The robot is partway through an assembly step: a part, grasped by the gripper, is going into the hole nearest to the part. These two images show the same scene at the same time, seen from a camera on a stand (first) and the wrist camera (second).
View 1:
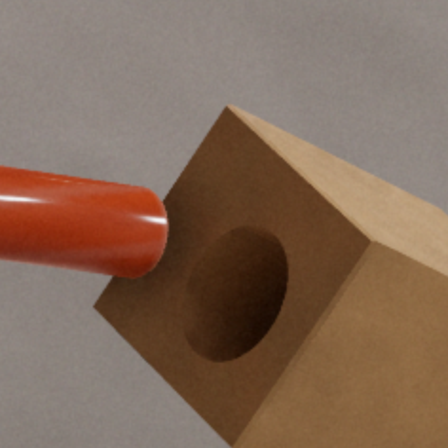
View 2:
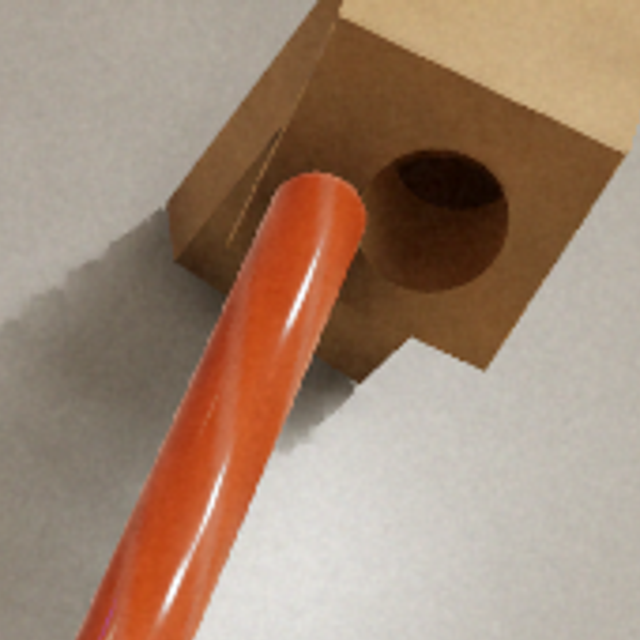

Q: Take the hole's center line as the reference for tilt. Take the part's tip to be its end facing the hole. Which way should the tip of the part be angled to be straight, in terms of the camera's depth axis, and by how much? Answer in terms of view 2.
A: Away from the camera, 13.3°
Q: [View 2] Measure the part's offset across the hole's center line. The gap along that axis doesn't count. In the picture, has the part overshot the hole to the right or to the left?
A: It has overshot to the left.
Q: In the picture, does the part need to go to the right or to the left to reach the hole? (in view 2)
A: It needs to go to the right.
